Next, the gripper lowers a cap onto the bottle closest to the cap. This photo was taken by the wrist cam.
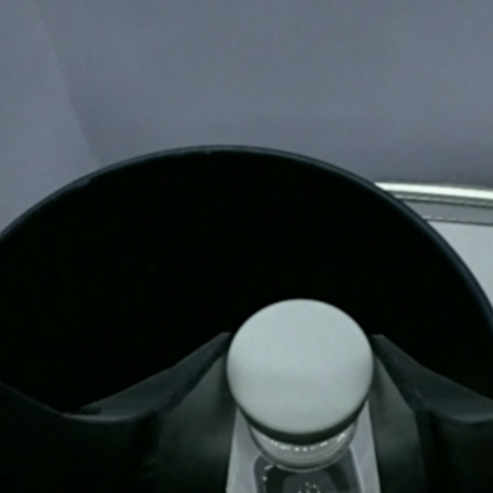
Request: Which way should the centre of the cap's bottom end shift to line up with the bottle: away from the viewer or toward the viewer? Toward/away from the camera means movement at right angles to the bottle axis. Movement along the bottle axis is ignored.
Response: away

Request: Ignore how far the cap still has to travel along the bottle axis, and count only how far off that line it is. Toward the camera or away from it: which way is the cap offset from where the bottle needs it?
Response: Toward

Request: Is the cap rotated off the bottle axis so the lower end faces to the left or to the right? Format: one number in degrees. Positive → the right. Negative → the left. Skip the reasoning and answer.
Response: 0

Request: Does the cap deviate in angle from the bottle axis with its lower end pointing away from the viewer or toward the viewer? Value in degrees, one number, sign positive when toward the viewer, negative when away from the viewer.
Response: 0

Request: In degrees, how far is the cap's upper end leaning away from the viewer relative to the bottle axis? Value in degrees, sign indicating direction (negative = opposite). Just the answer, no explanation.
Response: 0
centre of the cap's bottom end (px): (300, 378)
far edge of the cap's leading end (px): (295, 318)
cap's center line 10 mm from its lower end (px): (299, 365)
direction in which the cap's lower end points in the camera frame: [-0.01, 0.53, 0.85]
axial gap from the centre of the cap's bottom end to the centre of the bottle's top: 23.6 mm
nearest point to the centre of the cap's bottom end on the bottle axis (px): (297, 374)
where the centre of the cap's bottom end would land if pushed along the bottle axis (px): (303, 405)
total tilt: 0 degrees
